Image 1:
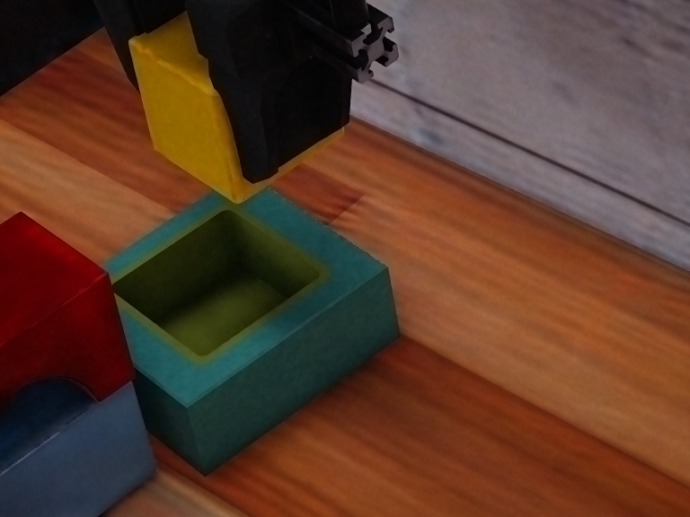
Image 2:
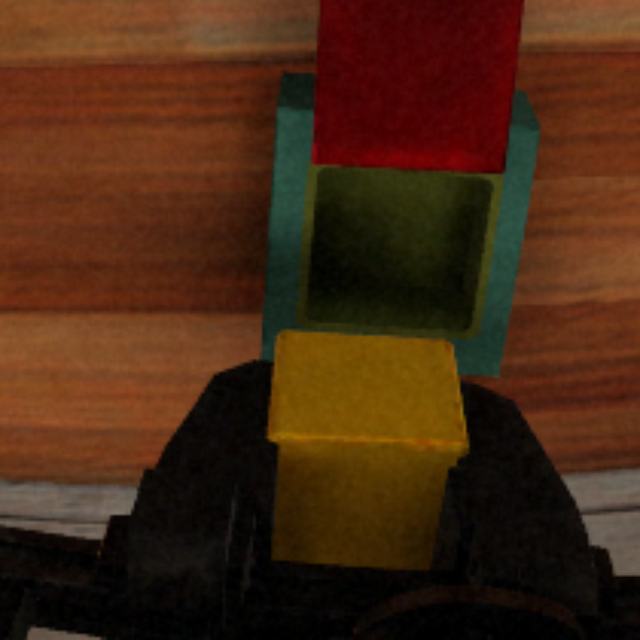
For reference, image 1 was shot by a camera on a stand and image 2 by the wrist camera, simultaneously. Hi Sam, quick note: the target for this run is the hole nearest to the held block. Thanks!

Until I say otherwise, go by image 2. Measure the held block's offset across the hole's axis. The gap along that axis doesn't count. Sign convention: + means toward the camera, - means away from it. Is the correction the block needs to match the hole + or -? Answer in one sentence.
The correction is +.

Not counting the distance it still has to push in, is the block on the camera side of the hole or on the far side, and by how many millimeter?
On the far side, 11 mm.

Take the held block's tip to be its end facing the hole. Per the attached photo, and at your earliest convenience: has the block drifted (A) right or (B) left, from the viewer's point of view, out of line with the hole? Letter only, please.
B
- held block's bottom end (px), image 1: [249, 143]
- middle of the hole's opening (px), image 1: [214, 280]
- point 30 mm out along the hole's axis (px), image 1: [189, 175]
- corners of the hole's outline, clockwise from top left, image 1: [107, 287], [227, 207], [323, 273], [201, 358]
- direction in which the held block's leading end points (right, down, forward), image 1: [0.14, 0.74, 0.66]
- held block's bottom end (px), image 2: [358, 404]
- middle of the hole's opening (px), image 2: [397, 252]
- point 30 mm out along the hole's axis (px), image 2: [404, 334]
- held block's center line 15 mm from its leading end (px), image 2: [359, 459]
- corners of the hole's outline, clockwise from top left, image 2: [317, 166], [494, 179], [470, 331], [305, 320]
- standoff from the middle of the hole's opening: 35 mm
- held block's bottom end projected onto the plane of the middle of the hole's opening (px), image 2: [357, 302]
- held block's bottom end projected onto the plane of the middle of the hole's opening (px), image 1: [276, 265]
